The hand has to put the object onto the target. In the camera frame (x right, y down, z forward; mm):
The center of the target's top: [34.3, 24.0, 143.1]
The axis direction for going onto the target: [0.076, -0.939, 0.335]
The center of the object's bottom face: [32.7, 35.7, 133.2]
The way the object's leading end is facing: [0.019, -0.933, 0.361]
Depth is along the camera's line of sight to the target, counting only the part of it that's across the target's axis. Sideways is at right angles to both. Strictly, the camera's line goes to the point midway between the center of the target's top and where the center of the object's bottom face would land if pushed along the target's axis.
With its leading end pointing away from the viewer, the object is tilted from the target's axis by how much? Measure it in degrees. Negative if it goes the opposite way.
1

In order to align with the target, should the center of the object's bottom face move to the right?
No

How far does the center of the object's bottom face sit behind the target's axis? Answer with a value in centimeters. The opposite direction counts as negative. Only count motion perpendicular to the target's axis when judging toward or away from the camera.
-0.53

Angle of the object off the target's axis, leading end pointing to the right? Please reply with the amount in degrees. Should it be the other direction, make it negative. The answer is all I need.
-3
